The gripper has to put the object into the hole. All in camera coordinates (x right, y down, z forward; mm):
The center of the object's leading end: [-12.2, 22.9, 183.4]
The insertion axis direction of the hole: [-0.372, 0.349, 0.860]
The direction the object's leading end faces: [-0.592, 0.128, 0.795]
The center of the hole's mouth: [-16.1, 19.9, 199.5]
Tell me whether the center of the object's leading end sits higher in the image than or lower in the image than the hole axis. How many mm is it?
lower, 8.8 mm
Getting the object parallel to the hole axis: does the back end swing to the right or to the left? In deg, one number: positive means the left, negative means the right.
15
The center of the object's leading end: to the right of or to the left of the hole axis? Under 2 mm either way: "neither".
neither
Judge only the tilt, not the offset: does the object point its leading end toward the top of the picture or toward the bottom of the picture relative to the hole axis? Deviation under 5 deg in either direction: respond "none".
up
